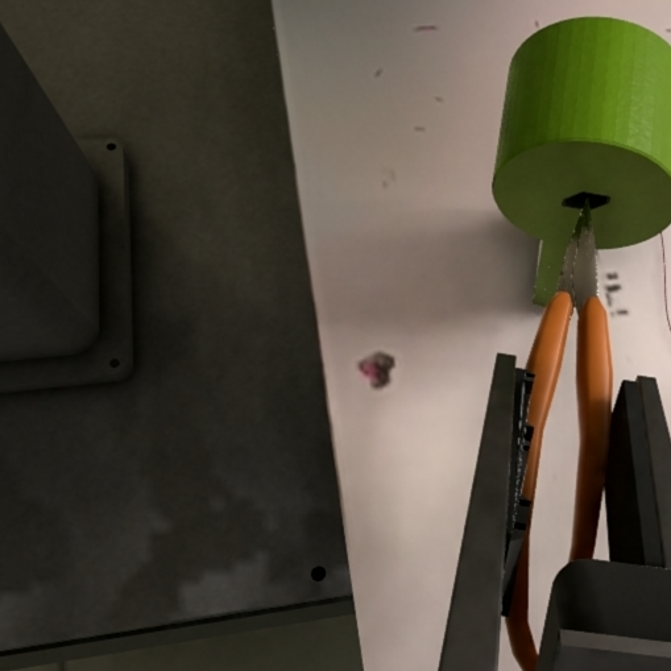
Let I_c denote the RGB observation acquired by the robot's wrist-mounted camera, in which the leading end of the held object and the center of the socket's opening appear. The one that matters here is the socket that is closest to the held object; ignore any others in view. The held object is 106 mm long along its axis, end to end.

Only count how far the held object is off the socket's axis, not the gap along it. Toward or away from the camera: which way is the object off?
Toward the camera
